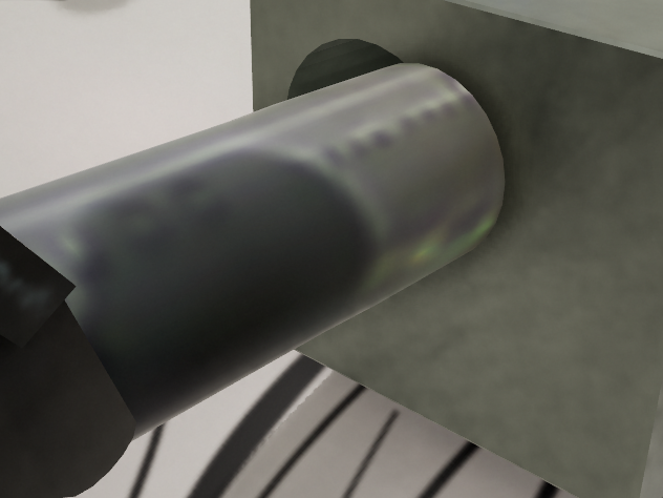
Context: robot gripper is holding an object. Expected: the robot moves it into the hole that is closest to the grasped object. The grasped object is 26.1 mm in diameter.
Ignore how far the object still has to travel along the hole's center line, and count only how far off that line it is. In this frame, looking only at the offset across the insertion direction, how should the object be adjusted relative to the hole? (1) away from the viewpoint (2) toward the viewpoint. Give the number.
1
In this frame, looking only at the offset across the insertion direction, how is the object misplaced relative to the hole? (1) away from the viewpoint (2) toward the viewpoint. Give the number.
2
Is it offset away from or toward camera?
Toward
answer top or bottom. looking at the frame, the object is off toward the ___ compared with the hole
bottom
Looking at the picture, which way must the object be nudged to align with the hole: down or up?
Up
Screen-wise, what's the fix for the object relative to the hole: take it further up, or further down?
Take it further up on the screen.
